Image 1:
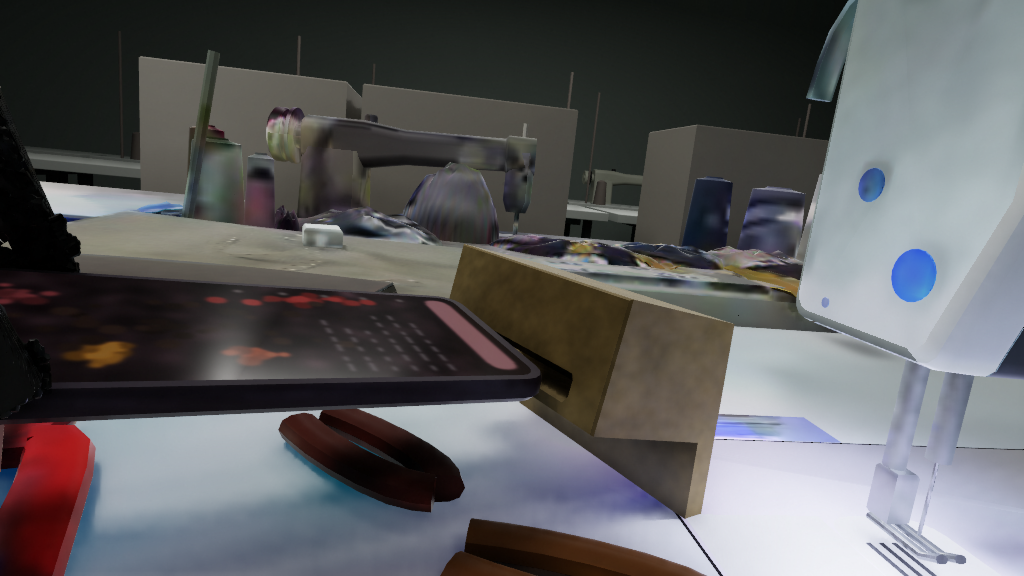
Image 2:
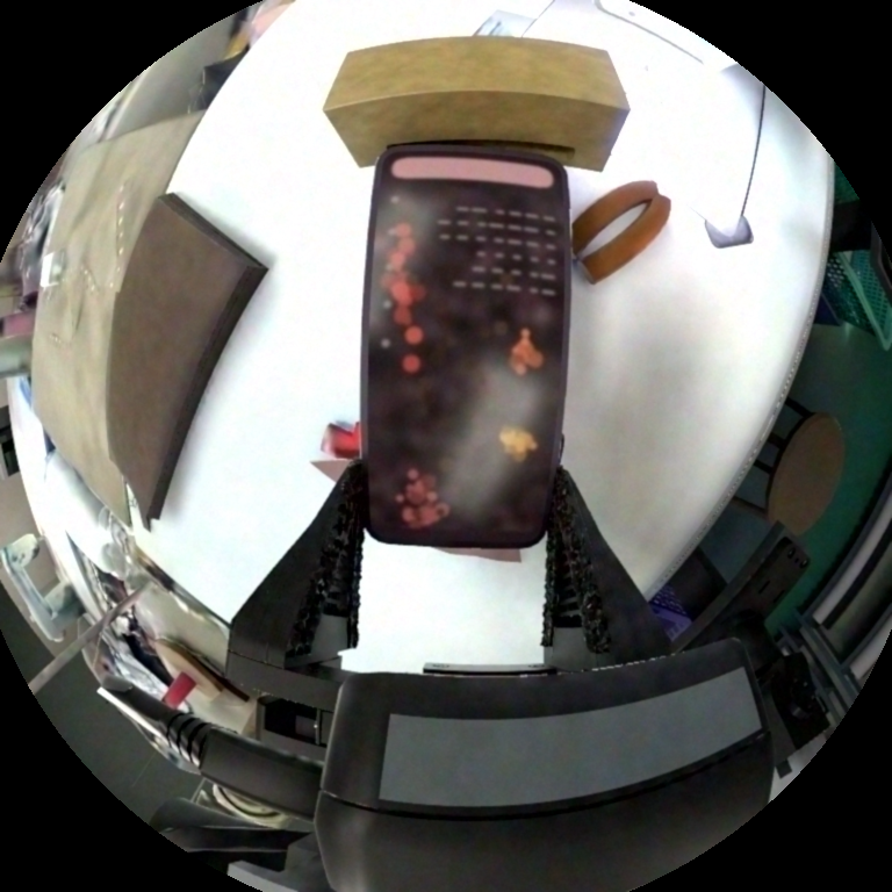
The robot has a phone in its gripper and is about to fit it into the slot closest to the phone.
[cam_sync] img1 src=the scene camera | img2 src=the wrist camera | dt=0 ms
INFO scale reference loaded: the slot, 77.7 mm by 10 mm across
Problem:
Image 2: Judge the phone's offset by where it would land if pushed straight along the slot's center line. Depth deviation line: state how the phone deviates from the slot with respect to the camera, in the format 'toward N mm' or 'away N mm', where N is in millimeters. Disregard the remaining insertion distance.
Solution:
toward 2.6 mm
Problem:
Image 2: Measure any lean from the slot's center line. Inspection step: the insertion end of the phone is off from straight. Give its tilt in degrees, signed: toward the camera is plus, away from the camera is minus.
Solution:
7°
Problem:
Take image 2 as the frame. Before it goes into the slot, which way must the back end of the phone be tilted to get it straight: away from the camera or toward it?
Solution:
The back end must be tilted 7° toward the camera.
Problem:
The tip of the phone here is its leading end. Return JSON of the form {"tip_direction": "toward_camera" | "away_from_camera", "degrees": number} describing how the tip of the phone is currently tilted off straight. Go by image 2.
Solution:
{"tip_direction": "toward_camera", "degrees": 7}
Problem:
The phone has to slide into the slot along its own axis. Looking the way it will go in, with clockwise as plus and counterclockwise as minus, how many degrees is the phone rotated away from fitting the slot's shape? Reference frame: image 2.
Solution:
+7°
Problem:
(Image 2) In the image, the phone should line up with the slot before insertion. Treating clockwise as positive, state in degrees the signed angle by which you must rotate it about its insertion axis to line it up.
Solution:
-7°
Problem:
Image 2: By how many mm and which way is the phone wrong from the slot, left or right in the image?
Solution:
2.6 mm left
